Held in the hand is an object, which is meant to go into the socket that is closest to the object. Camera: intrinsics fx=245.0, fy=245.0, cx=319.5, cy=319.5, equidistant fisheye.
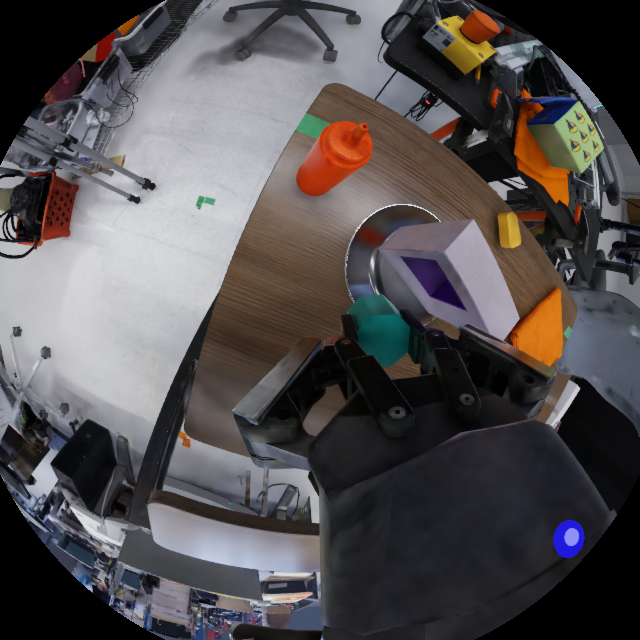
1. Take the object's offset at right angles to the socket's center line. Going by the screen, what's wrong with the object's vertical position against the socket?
It's high
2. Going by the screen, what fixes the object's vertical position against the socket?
Bring it lower
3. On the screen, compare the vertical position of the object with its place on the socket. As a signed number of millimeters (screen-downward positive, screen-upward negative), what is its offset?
-4.5 mm
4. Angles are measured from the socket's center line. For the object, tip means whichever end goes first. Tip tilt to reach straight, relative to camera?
12° away from the camera.
